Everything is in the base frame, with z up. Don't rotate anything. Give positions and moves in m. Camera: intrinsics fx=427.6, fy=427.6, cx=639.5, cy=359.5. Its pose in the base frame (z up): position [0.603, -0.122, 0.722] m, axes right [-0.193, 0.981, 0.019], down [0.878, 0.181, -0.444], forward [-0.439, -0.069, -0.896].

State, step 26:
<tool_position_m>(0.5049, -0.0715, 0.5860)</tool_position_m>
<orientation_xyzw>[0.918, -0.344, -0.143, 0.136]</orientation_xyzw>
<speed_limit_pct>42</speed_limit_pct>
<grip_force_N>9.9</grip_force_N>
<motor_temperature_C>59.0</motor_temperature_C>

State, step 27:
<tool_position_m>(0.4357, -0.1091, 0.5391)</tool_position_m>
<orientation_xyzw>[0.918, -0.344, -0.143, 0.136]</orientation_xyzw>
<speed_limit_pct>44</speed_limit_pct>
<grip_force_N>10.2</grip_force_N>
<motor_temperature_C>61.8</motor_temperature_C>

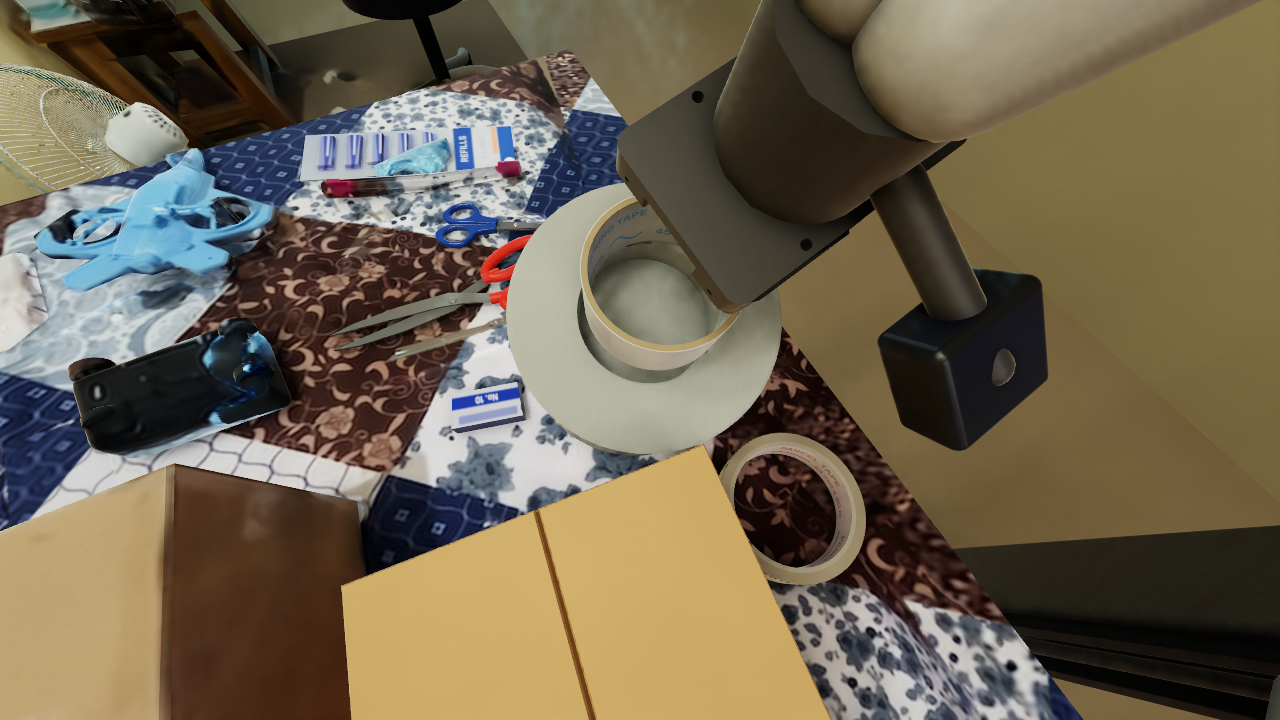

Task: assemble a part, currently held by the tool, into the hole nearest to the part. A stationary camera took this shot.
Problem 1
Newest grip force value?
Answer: 10.2 N
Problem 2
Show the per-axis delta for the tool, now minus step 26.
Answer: (-0.0692, -0.0376, -0.0469)
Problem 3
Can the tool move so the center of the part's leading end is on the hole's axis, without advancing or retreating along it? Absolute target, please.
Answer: (0.4417, -0.1113, 0.5375)
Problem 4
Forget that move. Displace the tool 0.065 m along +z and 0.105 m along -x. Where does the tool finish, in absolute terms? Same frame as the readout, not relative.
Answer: (0.3307, -0.1091, 0.6041)
